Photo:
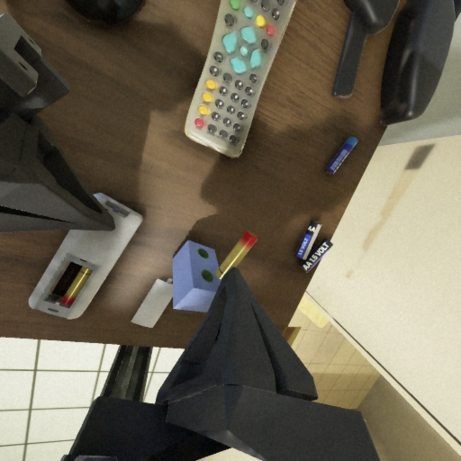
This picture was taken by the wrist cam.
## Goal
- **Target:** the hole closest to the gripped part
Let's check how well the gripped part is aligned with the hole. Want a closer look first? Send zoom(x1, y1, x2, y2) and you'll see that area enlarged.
zoom(180, 220, 280, 320)
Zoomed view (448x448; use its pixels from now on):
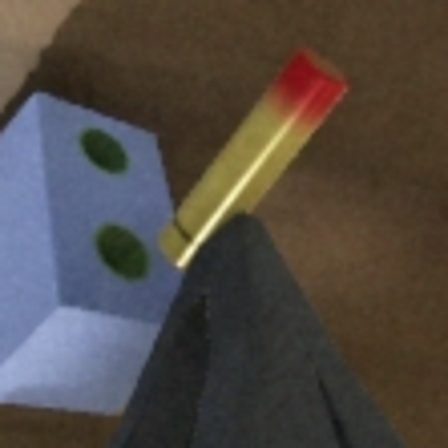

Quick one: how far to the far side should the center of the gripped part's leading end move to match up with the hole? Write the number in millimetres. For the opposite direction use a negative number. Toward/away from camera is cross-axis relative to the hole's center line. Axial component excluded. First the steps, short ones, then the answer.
Leading end at (178, 256), hole at (123, 251)
Gap along the axis ≈ 11.2 mm
Pushed straight in, it lands at (142, 291)
Its miss has a component of 12.9 px to the near side
Scale that way ≈ 3.46 px/mm
Offset = 12.9 / 3.46 = 3.7 mm
Answer: 3.7

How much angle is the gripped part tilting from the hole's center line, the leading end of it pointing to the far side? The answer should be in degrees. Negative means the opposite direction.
-6

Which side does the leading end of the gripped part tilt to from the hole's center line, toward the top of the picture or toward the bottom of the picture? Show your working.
Leading end at (178, 256)
30 mm back along its center line: (274, 131)
If it were straight, that would be at (286, 152)
The difference has a component of 23.0 px toward the top of the picture
At about 6.02 px/mm, that's 23.0 / 6.02 = 3.8 mm
Its tail end leans asin(3.8 / 30) = 7° that way, so its leading end points toward the bottom of the picture
Answer: Down
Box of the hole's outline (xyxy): [97, 226, 147, 277]
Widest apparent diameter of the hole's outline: 61 px
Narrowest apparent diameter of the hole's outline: 39 px
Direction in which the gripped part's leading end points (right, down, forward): [-0.56, 0.78, 0.27]
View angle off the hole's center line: 52°
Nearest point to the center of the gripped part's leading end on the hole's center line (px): (157, 216)
